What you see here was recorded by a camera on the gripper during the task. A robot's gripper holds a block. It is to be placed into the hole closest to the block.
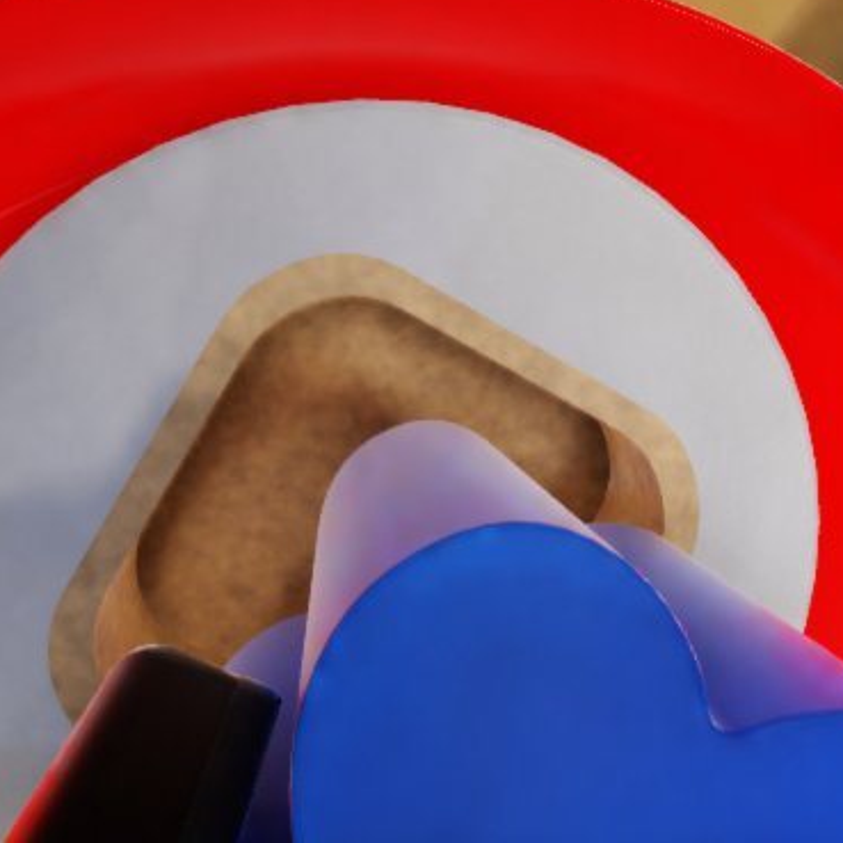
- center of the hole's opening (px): (397, 579)
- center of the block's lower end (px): (465, 671)
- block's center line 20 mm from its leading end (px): (505, 790)
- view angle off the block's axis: 22 deg
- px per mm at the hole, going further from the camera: 11.1
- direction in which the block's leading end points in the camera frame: [-0.21, -0.03, 0.98]
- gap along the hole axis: 3 mm
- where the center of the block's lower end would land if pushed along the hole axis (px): (460, 654)

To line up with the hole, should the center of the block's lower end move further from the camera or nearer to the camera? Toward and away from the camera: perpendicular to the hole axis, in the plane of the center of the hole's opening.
nearer

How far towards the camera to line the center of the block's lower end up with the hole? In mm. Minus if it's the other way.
8

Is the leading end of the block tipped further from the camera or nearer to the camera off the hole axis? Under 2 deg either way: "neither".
further

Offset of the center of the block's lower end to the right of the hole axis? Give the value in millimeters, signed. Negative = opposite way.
4

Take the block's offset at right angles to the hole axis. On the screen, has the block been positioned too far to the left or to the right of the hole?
It has been positioned too far to the right.

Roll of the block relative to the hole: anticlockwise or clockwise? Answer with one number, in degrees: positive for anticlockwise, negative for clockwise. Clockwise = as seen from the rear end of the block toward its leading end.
-1
